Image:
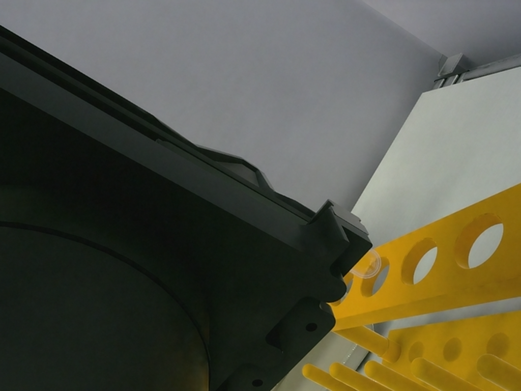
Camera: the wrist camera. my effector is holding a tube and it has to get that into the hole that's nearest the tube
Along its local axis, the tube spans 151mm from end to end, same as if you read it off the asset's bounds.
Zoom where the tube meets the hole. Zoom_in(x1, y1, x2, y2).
zoom_in(310, 220, 410, 320)
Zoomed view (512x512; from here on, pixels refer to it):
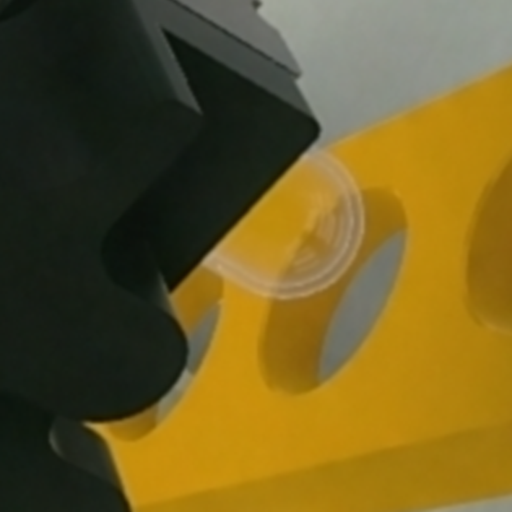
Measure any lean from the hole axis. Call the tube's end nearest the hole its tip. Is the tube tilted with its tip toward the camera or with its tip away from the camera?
It's tilted 12° with its tip away from the camera.
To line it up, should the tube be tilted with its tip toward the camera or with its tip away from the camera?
Tilt it 12° with its tip toward the camera.
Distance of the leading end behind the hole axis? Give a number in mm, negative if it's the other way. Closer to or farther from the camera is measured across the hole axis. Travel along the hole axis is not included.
-4.6
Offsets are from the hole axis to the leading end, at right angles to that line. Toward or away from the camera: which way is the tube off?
Toward the camera
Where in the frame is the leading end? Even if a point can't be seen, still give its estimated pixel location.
[338, 249]
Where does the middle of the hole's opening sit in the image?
[329, 287]
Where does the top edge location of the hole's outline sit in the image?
[385, 187]
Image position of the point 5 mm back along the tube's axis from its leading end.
[299, 227]
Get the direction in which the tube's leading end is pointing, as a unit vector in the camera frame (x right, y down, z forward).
[0.81, 0.47, 0.34]
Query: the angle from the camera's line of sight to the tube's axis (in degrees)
52
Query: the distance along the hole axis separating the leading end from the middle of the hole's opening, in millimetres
3.4
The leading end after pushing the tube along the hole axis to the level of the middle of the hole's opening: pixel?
[367, 266]
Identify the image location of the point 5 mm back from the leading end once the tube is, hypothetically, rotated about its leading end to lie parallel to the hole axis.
[294, 224]
